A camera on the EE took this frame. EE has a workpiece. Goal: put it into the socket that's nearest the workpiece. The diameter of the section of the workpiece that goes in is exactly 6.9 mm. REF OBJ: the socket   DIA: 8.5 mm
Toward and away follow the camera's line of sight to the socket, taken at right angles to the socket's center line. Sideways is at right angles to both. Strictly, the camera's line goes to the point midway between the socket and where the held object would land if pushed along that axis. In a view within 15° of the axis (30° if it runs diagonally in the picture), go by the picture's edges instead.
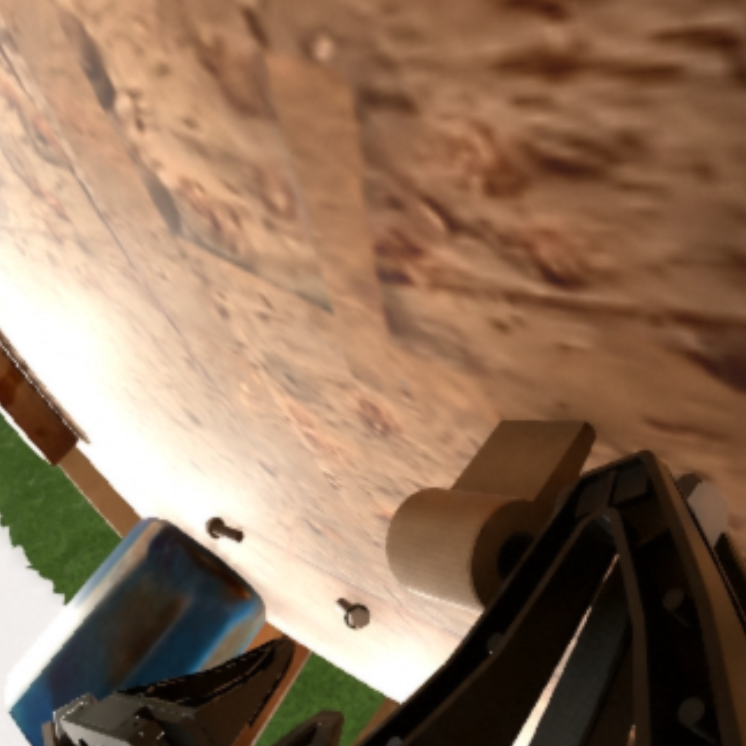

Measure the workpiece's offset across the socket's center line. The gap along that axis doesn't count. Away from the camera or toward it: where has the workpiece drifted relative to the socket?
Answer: Away from it
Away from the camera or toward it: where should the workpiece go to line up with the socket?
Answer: Toward it
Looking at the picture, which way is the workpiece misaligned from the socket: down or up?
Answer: Up
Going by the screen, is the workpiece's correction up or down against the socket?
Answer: The correction is down on the screen.
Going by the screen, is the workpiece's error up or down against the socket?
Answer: The error is up on the screen.
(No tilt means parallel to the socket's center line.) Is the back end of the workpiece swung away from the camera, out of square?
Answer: Yes
